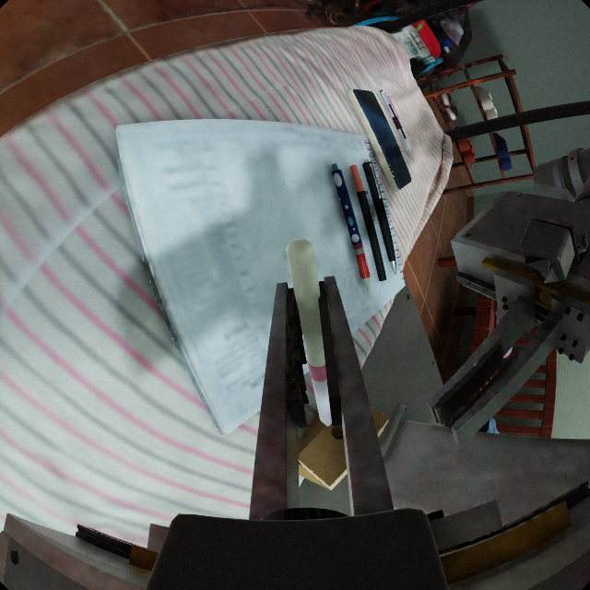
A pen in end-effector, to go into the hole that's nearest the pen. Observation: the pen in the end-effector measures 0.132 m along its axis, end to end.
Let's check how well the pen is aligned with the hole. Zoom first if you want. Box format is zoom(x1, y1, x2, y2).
zoom(280, 360, 380, 460)
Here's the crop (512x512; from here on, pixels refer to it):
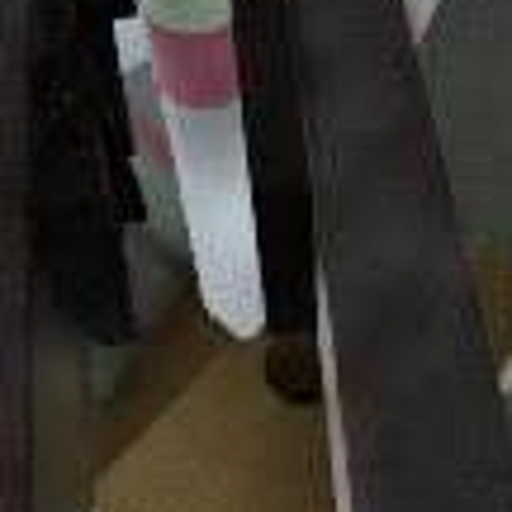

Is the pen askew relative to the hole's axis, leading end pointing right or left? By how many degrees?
Right, 1.1°

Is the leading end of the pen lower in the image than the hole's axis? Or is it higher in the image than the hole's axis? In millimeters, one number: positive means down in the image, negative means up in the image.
-2.4

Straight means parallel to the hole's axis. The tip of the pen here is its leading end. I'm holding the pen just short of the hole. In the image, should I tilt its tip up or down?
Up

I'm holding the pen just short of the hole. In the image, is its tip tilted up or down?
Down
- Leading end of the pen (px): x=245, y=327
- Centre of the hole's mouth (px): x=306, y=366
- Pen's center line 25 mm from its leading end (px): x=233, y=243
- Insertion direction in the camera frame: [0.13, 0.67, 0.73]
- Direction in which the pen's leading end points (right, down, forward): [0.15, 0.75, 0.65]
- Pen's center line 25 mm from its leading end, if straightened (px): x=238, y=266
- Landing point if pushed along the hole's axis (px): x=249, y=354
